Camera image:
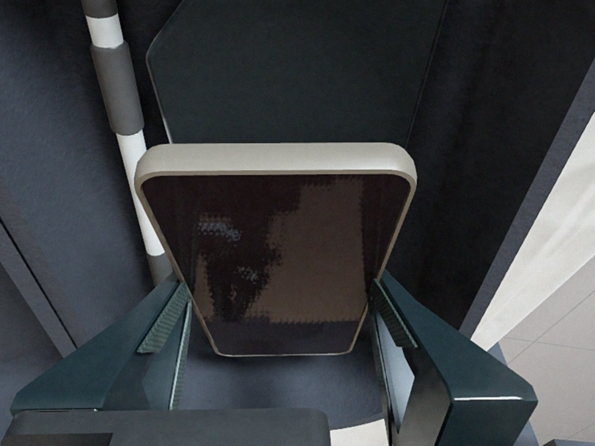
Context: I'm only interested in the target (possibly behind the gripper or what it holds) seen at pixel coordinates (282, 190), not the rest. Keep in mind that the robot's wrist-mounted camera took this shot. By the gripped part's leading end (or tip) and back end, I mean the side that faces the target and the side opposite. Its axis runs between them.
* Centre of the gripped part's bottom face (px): [281, 276]
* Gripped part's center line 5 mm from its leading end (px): [281, 287]
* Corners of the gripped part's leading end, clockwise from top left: [132, 141], [416, 139], [348, 336], [218, 339]
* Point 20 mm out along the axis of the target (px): [282, 225]
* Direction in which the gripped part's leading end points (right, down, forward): [-0.02, -0.85, 0.53]
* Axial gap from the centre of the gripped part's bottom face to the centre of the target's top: 0.0212 m
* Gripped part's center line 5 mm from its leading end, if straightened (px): [281, 285]
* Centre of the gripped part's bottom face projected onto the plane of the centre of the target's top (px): [281, 238]

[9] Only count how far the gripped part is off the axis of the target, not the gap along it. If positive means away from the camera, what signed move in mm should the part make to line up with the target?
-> -27.0 mm

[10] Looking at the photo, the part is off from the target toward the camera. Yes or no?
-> No

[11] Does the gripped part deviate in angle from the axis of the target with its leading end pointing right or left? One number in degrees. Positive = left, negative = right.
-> 0

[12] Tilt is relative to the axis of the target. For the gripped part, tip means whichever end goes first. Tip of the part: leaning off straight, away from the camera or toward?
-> Toward

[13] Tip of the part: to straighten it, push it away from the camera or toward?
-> Away

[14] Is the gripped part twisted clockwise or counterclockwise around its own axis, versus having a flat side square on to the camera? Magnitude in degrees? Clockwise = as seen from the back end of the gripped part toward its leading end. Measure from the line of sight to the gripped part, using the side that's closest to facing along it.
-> 1° counterclockwise
